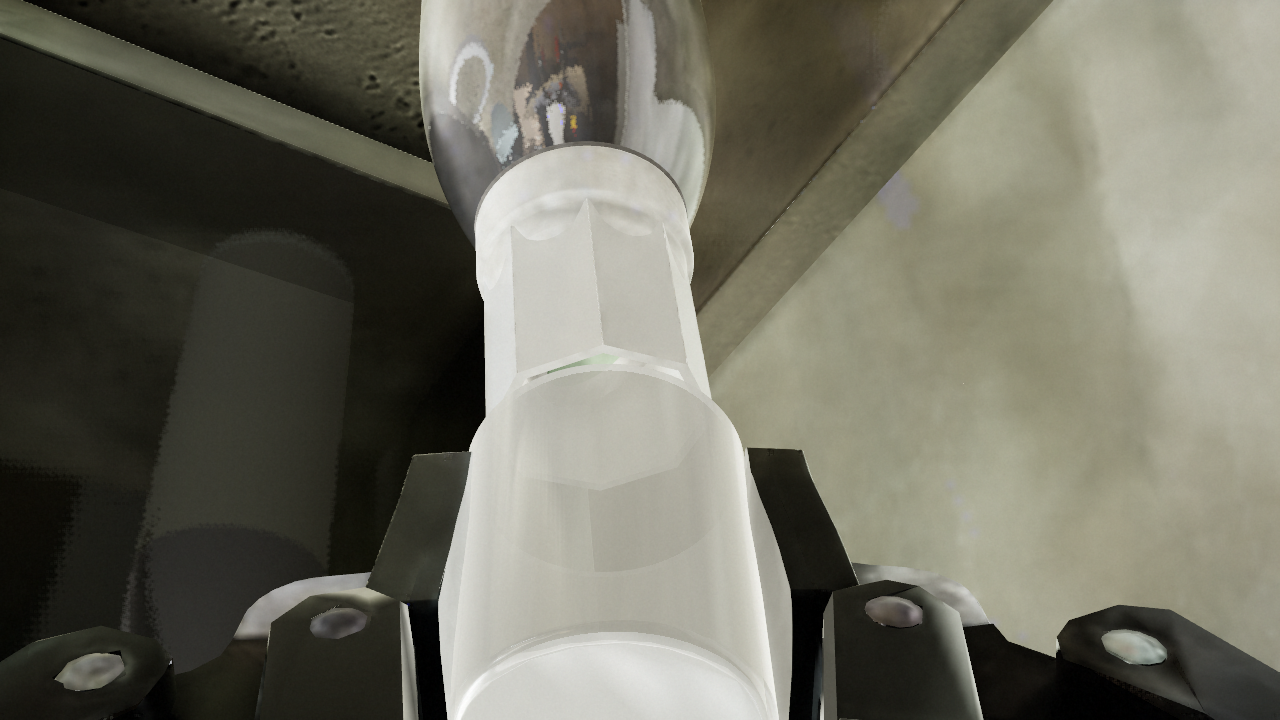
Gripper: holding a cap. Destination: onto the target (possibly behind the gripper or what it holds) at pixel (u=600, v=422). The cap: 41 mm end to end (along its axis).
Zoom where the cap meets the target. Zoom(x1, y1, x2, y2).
zoom(390, 200, 910, 720)
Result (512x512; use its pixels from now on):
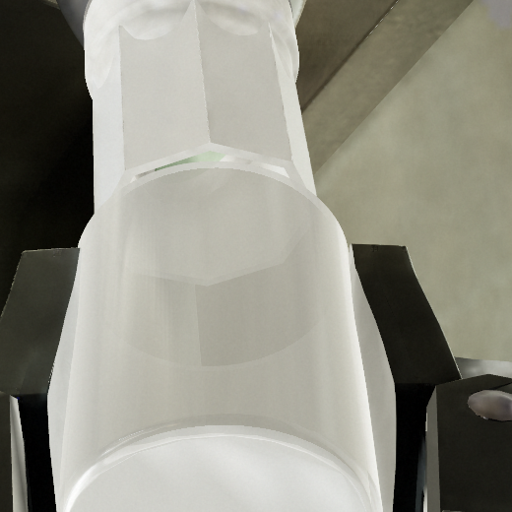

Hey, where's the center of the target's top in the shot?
(207, 219)

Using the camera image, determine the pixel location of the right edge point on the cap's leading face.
(349, 263)

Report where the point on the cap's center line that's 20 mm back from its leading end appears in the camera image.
(215, 386)

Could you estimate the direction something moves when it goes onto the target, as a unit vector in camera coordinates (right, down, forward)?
[-0.10, -0.74, 0.67]

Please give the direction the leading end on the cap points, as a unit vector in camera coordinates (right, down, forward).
[-0.04, -0.57, 0.82]

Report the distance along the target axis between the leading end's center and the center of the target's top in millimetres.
7.8 mm

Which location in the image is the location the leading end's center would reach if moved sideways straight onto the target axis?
(212, 265)

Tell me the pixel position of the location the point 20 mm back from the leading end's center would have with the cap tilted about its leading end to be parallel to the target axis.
(226, 409)

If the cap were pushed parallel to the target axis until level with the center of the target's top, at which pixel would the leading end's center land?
(208, 227)

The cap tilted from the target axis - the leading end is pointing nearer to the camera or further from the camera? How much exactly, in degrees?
13° further

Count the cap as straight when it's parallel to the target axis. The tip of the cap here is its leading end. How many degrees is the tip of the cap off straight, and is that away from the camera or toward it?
13°, away from the camera

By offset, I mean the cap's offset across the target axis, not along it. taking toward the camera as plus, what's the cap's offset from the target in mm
-1.7 mm

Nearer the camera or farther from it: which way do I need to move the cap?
Nearer the camera.

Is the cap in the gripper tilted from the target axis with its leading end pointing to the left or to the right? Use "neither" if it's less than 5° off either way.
neither
